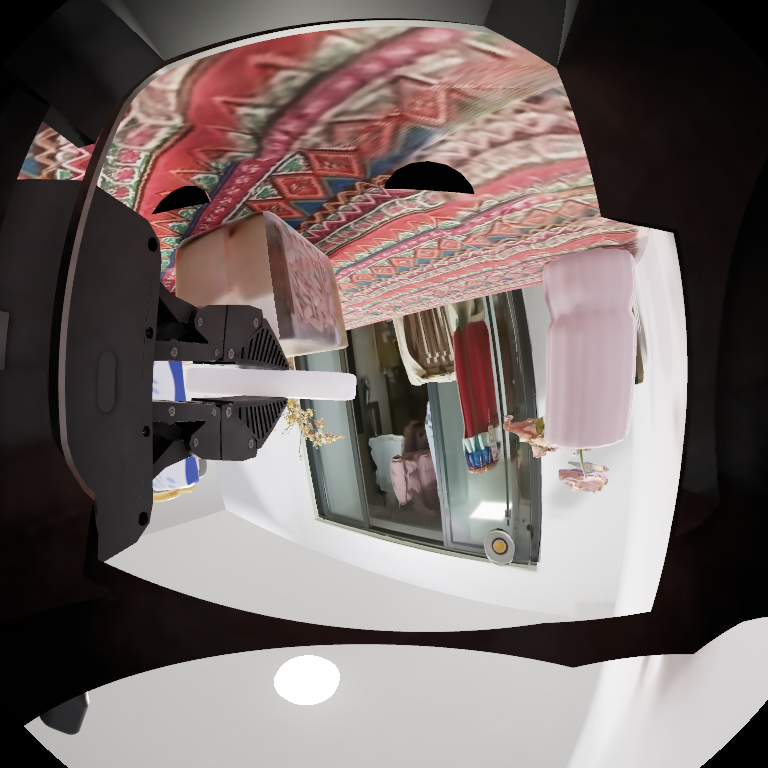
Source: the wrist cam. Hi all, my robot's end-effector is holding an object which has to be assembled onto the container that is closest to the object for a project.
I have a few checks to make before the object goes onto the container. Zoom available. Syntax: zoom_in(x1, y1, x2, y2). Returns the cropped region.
zoom_in(90, 200, 420, 530)
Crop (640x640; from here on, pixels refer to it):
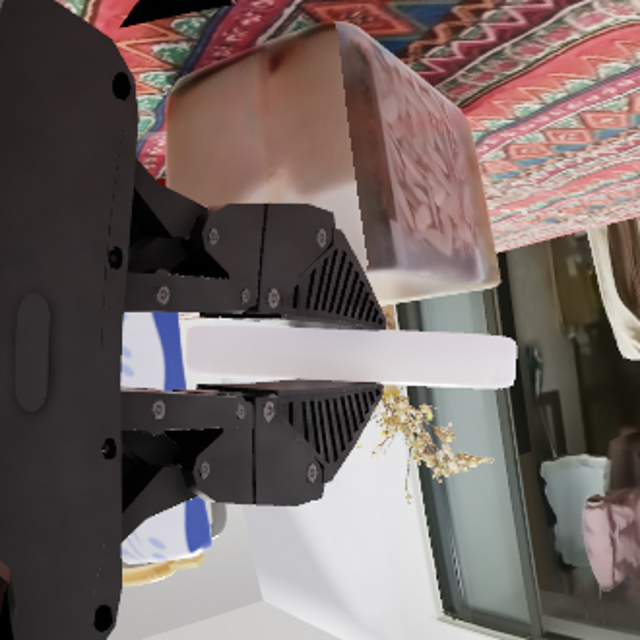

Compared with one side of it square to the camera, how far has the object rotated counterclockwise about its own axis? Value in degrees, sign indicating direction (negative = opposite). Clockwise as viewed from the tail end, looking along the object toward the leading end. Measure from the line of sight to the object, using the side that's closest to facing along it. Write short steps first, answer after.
Across its leading end, its midline runs from [259, 334] to [473, 341]
Square to the camera, that would run from [253, 333] to [471, 342]
So it's rolled about 12° counterclockwise
Answer: 12

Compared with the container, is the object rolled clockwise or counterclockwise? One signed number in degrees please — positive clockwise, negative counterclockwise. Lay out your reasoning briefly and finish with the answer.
Across its leading end, its midline runs from [259, 334] to [473, 341]
Matched to the container, that would run from [274, 336] to [466, 339]
So it's rolled about 17° clockwise
Answer: 17

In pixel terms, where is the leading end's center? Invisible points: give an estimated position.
[362, 337]

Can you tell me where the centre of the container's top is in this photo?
[357, 295]

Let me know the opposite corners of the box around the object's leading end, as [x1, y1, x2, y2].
[196, 321, 472, 347]

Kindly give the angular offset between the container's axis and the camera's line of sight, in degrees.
84°

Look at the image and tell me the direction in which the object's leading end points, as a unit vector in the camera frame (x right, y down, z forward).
[0.03, -1.00, 0.03]

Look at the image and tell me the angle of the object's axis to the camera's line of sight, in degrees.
87°

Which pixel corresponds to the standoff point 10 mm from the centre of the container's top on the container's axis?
[360, 316]

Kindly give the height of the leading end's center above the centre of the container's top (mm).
20.7 mm

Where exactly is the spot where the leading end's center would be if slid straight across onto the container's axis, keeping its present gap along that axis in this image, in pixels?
[363, 339]

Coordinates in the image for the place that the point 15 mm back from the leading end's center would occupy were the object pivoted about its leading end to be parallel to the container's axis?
[366, 371]
